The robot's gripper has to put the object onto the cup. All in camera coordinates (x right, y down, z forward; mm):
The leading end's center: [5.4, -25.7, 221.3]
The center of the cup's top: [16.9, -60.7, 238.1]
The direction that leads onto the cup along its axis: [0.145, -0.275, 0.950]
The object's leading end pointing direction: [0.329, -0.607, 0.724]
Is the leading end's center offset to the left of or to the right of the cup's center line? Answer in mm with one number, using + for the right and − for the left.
-8
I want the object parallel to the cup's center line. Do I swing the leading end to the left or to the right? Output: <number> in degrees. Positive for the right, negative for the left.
-12
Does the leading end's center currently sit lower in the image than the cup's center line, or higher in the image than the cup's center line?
Lower
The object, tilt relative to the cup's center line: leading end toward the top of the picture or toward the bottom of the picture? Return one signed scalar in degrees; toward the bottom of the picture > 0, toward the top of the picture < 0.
-22
